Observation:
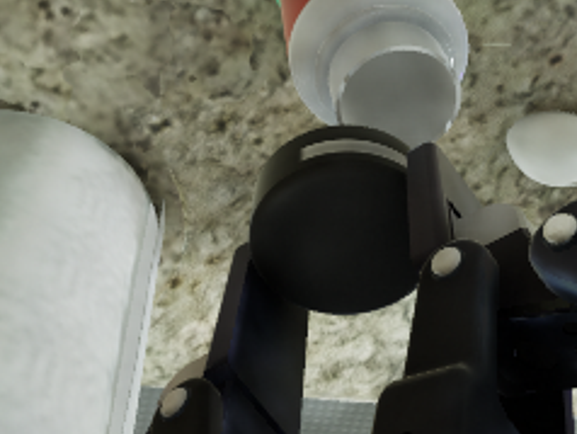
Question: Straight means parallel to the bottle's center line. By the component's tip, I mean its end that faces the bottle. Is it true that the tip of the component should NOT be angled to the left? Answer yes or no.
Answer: no

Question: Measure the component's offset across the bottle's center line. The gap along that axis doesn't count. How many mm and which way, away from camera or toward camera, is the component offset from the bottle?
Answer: 6.2 mm away from the camera.

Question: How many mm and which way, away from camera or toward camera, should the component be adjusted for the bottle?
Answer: 6.2 mm toward the camera.

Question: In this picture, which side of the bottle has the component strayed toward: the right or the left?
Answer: It has strayed toward the left.

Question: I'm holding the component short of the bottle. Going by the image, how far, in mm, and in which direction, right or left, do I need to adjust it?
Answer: 18.9 mm, right
